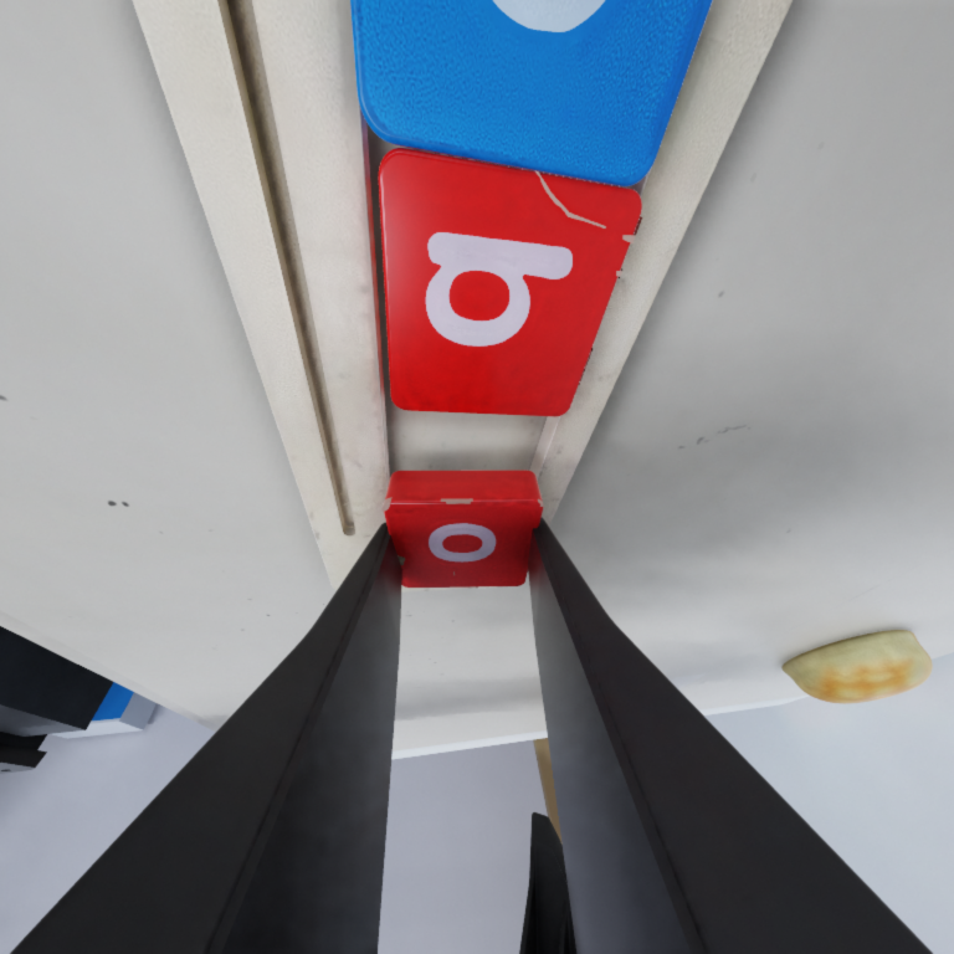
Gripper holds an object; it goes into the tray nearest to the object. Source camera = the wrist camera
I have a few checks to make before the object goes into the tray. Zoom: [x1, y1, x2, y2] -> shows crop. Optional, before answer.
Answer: [270, 280, 690, 700]
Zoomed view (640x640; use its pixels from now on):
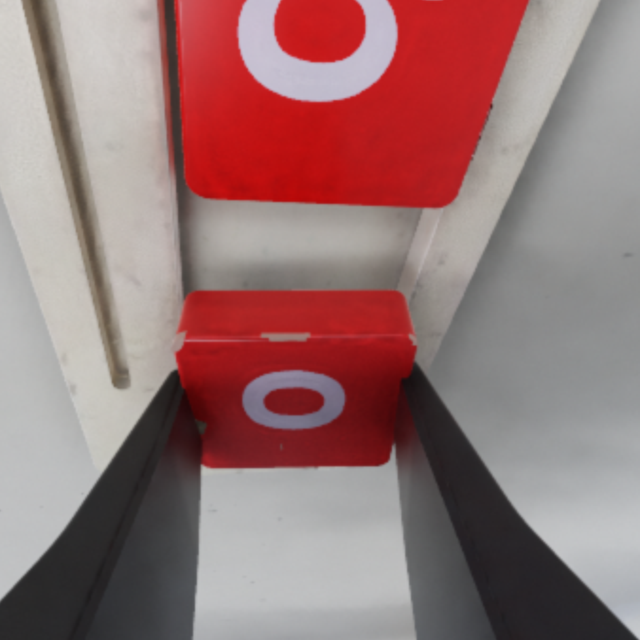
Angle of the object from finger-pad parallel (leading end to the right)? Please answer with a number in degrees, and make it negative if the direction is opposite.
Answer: 0
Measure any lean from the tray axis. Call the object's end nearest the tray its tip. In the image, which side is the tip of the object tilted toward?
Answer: Right
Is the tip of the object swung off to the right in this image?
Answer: Yes.
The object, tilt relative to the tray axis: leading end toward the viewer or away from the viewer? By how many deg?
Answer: 3° away
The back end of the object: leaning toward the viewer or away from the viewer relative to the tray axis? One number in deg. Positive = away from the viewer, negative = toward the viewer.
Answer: -3
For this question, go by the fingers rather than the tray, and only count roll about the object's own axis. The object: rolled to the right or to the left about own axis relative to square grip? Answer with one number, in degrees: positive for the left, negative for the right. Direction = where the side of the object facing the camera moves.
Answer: -3
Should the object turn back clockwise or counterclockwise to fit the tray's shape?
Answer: clockwise
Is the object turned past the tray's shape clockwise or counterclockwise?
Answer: counterclockwise
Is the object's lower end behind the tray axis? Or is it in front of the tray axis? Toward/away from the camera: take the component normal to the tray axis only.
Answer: in front
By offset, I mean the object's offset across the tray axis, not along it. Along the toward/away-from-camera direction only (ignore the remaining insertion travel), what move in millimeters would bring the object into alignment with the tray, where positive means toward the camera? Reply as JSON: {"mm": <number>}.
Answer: {"mm": -1.6}
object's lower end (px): (295, 363)
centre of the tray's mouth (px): (289, 357)
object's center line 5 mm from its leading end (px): (295, 389)
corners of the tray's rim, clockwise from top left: (167, 161), (454, 178), (351, 457), (190, 465)
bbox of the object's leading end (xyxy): [180, 288, 408, 422]
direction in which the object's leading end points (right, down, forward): [-0.04, -0.67, 0.74]
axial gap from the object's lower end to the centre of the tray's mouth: 2.8 mm
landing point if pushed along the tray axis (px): (293, 350)
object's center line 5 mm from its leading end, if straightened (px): (298, 389)
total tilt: 6°
